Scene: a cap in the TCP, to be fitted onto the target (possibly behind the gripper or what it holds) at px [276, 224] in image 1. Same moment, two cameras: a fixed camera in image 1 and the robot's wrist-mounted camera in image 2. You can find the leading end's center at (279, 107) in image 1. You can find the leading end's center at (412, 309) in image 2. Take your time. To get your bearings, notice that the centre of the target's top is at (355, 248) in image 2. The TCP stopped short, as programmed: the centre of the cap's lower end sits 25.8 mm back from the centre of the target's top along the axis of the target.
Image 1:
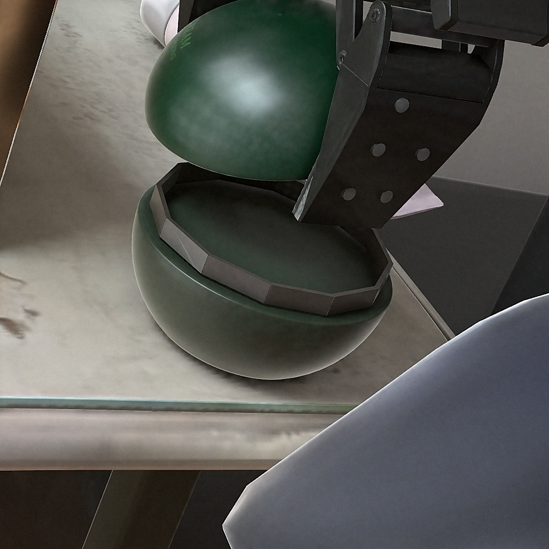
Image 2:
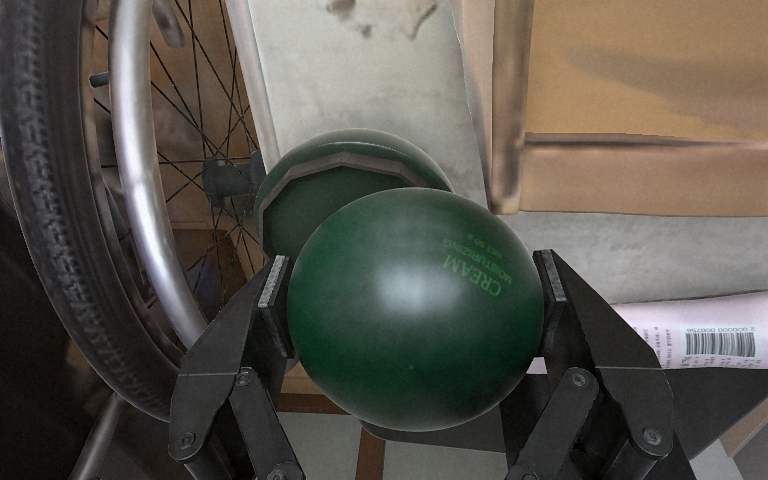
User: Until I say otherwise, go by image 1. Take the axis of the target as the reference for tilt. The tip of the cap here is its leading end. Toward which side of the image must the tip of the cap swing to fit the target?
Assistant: Left

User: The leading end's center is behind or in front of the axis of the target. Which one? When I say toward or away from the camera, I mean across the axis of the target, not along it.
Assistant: Behind

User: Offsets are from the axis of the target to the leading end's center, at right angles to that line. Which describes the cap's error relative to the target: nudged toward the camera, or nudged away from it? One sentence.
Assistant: It's nudged away from the camera.

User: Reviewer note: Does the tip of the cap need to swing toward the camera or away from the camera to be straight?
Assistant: The tip needs to swing 12° toward the camera.

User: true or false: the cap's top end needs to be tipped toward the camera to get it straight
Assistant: false

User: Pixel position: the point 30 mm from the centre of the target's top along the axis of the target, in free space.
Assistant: (313, 131)

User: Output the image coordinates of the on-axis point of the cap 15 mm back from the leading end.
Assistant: (279, 60)

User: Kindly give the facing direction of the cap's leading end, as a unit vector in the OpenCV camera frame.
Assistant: [0.00, 0.79, 0.61]

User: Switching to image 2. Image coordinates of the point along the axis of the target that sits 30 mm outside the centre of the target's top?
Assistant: (342, 315)

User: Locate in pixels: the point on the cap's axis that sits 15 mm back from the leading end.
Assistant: (412, 335)

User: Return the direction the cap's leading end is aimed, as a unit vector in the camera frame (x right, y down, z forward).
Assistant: [0.08, -0.33, 0.94]

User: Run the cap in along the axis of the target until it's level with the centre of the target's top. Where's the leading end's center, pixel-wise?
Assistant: (414, 252)

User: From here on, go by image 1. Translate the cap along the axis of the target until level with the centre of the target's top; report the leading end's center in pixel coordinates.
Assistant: (249, 184)
